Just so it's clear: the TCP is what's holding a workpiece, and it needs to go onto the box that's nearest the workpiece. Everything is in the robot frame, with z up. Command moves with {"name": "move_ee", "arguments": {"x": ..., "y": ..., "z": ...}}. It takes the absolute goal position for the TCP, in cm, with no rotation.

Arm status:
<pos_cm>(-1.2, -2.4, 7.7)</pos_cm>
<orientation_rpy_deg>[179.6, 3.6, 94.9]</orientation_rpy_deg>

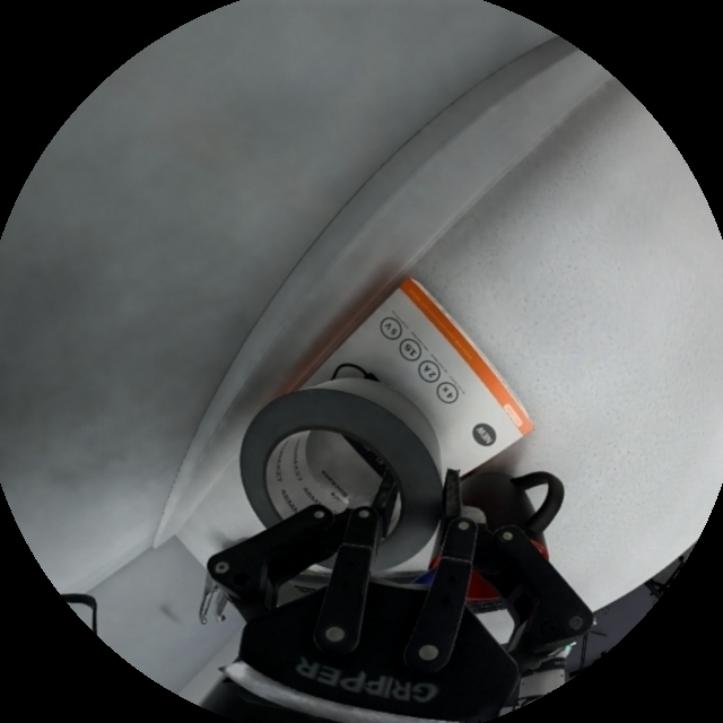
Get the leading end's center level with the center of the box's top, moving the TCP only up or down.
{"name": "move_ee", "arguments": {"x": -1.2, "y": -2.4, "z": 6.2}}
